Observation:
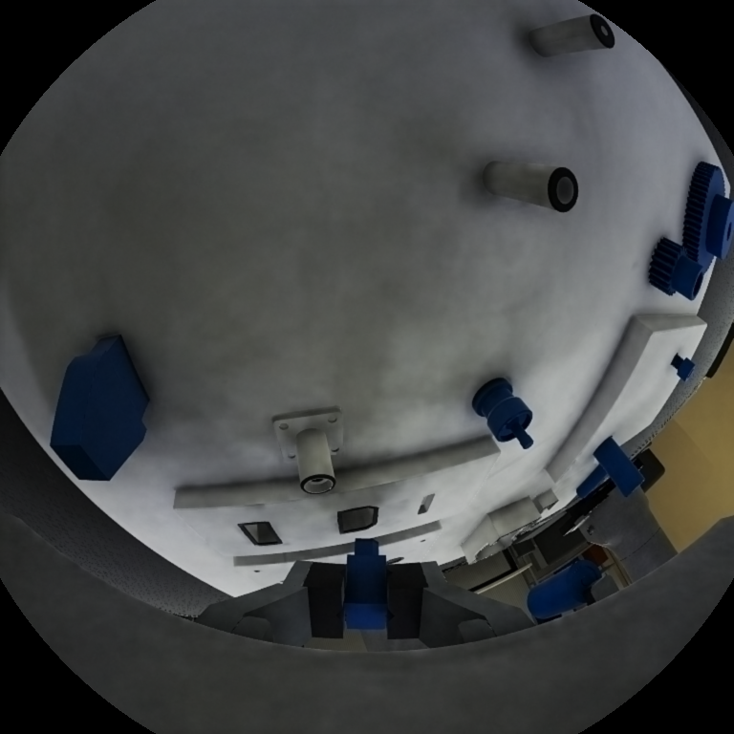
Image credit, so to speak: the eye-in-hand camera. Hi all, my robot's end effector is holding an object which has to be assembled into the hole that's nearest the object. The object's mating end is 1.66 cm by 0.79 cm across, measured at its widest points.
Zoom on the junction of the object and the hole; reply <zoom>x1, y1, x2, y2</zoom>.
<zoom>280, 470, 450, 640</zoom>
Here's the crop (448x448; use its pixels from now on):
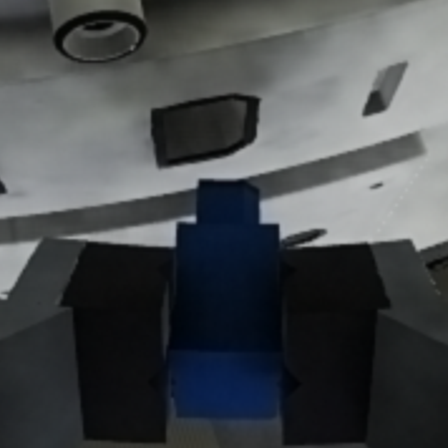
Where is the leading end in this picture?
(228,216)
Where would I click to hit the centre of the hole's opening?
(206,132)
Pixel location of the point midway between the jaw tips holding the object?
(227,292)
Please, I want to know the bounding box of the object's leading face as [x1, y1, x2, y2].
[198, 179, 259, 248]
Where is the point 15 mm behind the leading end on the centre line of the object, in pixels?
(227,307)
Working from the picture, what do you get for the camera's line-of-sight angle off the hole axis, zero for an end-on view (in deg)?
67
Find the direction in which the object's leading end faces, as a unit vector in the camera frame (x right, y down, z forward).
[0.01, -0.30, 0.96]
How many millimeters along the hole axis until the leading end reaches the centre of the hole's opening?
13.2 mm
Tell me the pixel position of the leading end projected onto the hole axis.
(229,215)
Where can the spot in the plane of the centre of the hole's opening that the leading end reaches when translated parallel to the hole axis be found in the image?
(205,133)
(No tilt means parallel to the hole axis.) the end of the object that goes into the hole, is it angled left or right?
right
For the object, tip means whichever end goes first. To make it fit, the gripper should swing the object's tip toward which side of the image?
Left
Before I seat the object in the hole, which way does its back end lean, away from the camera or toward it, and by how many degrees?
Toward the camera, by 21 degrees.
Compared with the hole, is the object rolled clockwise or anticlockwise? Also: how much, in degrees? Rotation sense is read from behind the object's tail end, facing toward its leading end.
1° clockwise
